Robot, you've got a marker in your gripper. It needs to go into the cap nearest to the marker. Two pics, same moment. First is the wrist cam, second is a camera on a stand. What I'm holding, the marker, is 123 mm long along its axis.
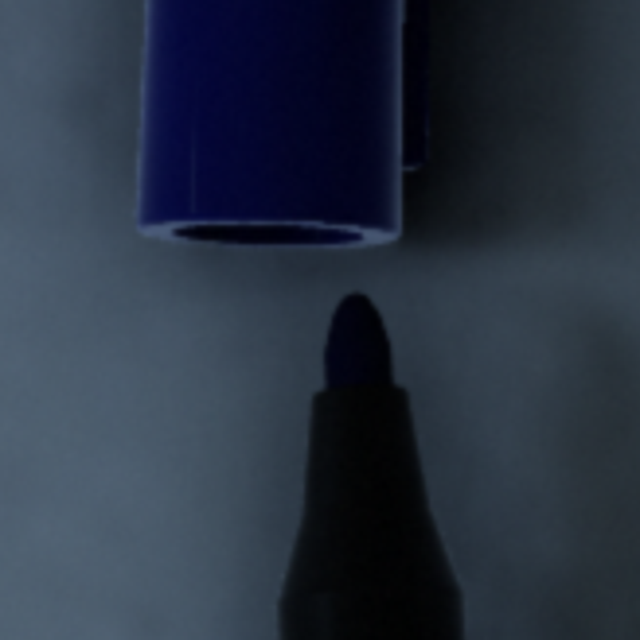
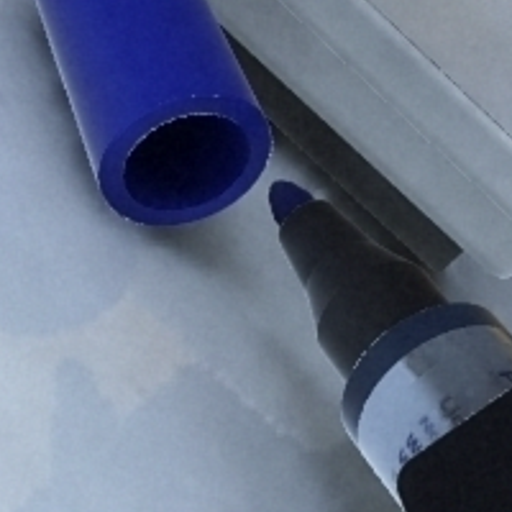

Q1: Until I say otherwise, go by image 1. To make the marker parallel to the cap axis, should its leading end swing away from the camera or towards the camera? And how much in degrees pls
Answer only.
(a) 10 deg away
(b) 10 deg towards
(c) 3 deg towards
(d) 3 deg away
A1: b
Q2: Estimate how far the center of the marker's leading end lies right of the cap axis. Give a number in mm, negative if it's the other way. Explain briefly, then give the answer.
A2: Leading end at (354, 292), cap at (267, 234)
Gap along the axis ≈ 4.2 mm
Pushed straight in, it lands at (356, 227)
Its miss has a component of 88.7 px right
Scale that way ≈ 14.49 px/mm
Offset = 88.7 / 14.49 = 6.1 mm
Final answer: 6.1
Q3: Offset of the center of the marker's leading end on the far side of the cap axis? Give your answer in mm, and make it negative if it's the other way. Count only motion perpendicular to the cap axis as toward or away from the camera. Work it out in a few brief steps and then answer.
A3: Image 1: leading end at (354, 292), cap at (267, 234)
Image 2: leading end at (275, 184), cap at (186, 162)
Let g be the gap along the axis, d the offset away from image 1's camera, and s the offset to the right in image 1
s ≈ 6.1 mm
In image 1 it looks 3.6 mm out along the axis: 0.99 g + 0.11 d = 3.6
In image 2 it looks 7.5 mm across the axis (right is positive): -0.93 d + 0.38 s = 7.5
Solving: g = 4.3 mm, d = -5.6 mm
Final answer: -5.6
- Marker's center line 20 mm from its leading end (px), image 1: (369, 584)
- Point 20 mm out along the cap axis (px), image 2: (244, 300)
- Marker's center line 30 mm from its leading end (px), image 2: (419, 371)
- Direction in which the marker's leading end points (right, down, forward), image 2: [-0.48, -0.60, 0.65]
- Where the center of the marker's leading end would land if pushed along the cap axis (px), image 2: (262, 156)
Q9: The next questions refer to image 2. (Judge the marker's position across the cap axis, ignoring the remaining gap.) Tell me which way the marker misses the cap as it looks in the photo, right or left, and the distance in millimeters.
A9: Right, 7.5 millimeters
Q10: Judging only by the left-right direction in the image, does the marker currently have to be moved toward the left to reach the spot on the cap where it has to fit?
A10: Yes
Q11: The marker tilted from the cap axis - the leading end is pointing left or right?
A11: Left
